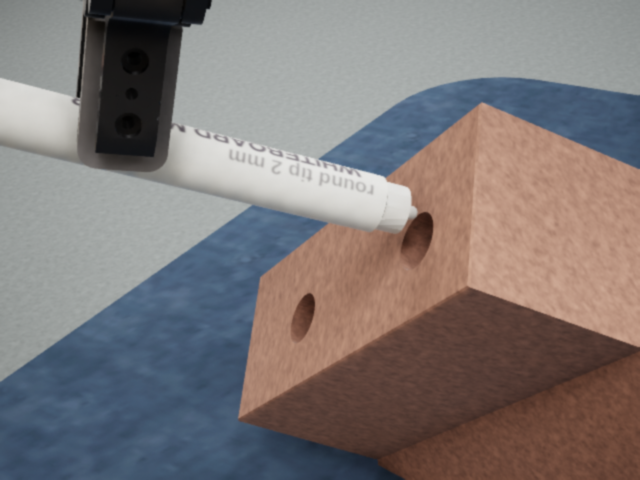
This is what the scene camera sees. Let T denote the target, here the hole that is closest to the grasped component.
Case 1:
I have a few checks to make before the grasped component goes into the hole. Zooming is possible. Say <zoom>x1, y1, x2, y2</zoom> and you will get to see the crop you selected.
<zoom>210, 20, 520, 330</zoom>
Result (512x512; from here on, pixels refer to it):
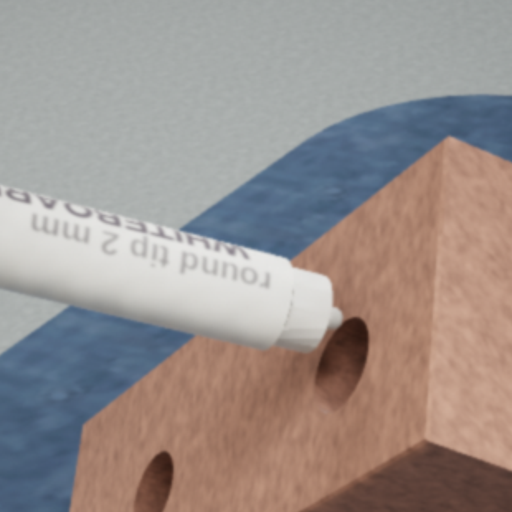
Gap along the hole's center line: 3 mm
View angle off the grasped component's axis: 67°
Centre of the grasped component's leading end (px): (341, 321)
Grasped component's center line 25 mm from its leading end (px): (207, 288)
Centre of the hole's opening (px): (341, 364)
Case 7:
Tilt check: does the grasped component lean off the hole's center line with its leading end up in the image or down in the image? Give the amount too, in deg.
Up, 6°
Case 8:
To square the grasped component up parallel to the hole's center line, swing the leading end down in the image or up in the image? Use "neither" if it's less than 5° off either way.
Down
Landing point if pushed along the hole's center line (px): (355, 326)
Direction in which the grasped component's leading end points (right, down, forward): [0.92, 0.21, 0.33]
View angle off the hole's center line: 64°
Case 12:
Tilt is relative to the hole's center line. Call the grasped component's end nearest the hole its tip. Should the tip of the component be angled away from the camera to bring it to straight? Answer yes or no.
yes
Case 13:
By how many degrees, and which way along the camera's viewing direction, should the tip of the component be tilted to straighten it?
2° away from the camera
